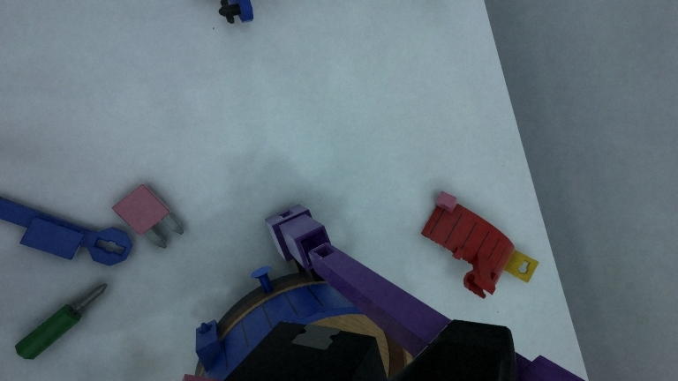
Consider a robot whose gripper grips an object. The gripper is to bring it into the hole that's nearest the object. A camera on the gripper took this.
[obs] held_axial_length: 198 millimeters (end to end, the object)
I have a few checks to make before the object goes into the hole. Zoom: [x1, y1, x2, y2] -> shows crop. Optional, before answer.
[270, 200, 370, 300]
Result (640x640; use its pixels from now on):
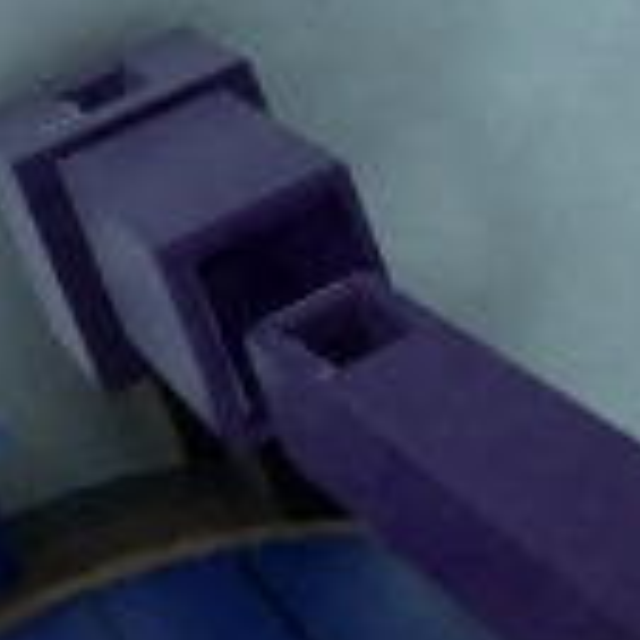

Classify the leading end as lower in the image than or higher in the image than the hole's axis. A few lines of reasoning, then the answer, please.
Leading end at [307, 348], hole at [291, 307]
Gap along the axis ≈ 10.9 mm
Pushed straight in, it lands at [279, 323]
Its miss has a component of 15.4 px down in the image
Scale that way ≈ 8.39 px/mm
Offset = 15.4 / 8.39 = 1.8 mm
So: lower

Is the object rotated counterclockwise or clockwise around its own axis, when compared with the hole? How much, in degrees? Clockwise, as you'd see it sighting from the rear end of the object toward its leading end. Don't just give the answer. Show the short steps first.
Across its leading end, its midline runs from [259, 372] to [354, 324]
Matched to the hole, that would run from [259, 373] to [354, 324]
So it's rolled about 0°
So: 0°

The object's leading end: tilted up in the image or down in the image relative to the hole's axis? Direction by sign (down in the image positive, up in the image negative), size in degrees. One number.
-2

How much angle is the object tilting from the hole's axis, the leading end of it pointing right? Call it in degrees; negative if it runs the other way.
-5

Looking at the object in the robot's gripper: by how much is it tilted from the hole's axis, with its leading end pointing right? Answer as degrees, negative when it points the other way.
-5
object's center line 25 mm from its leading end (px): [401, 418]
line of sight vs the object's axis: 29°
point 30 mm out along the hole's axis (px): [376, 377]
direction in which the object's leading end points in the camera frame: [-0.44, -0.13, 0.89]
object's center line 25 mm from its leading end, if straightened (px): [382, 412]
